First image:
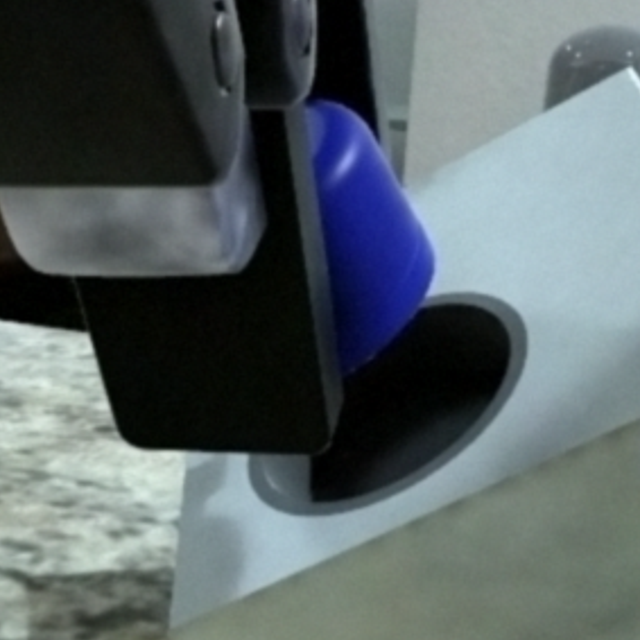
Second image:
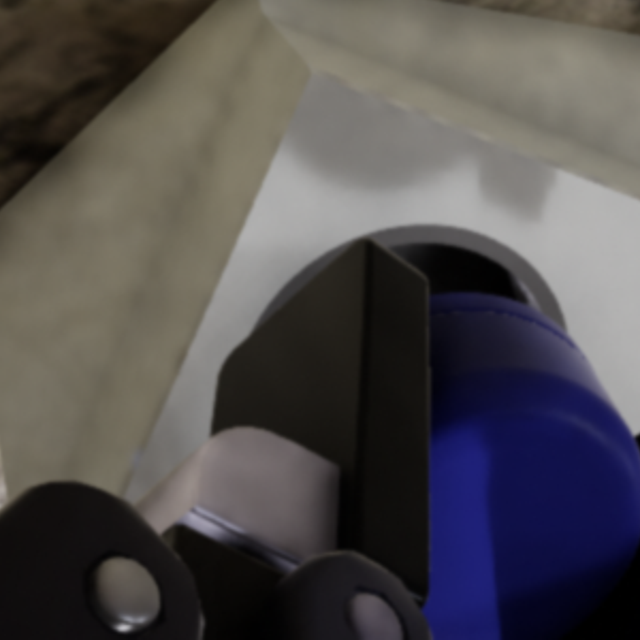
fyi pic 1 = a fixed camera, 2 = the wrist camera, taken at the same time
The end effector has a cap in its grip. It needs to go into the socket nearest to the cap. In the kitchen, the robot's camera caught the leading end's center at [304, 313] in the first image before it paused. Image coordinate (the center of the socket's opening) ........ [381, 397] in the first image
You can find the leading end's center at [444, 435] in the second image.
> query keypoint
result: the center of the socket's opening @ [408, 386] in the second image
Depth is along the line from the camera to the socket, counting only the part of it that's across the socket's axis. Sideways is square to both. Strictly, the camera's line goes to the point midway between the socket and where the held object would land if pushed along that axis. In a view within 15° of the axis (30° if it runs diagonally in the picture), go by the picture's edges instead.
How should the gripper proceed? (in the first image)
Tilt the cap's back end 3° left and 3° away from the camera, pivoting on its leading end. Move the cap 1.8 mm right and 1.0 mm away from the camera. Then guide it straight in.

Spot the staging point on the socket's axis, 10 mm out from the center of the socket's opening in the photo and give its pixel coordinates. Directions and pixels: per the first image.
[338, 333]

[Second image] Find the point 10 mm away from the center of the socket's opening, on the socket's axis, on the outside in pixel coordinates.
[436, 429]

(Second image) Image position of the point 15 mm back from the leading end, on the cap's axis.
[483, 520]

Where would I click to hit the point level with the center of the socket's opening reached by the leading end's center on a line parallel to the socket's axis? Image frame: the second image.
[402, 370]

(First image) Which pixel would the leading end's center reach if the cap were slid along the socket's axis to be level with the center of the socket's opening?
[370, 410]

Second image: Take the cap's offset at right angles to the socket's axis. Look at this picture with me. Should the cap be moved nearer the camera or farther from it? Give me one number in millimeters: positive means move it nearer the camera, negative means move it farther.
-2.0 mm

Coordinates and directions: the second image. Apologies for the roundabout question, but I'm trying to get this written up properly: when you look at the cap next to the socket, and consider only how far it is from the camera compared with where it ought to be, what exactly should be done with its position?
Move it farther from the camera

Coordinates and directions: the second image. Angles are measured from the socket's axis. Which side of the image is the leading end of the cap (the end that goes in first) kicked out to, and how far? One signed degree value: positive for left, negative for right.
-5°
